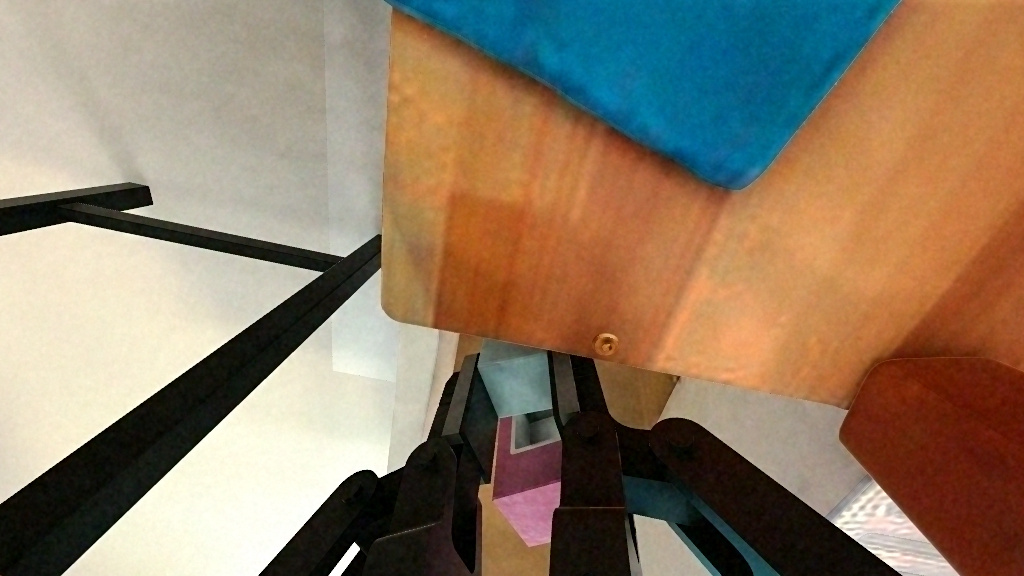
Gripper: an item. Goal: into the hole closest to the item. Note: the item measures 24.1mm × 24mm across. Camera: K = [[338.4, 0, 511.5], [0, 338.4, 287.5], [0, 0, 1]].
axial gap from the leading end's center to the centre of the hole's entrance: 20 mm
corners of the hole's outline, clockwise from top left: (516, 402), (567, 385), (574, 431), (514, 450)
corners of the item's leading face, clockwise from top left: (503, 375), (559, 364), (564, 407), (498, 420)
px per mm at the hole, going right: 2.4
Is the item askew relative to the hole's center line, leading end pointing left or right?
left
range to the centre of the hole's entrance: 15.3 cm
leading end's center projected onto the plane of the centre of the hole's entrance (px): (551, 424)
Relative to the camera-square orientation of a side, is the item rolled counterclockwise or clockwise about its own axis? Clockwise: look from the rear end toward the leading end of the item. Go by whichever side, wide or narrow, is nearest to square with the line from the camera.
clockwise
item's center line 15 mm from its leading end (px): (519, 358)
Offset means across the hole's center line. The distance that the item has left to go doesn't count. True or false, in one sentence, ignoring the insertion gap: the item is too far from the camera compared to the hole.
False, it is not too far from the camera.
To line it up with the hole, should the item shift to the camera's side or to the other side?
the other side
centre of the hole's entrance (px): (542, 415)
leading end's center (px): (530, 390)
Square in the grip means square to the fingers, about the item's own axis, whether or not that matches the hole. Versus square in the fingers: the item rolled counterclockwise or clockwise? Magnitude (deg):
0°
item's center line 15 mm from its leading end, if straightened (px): (513, 361)
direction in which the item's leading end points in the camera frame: [0.29, 0.88, 0.39]
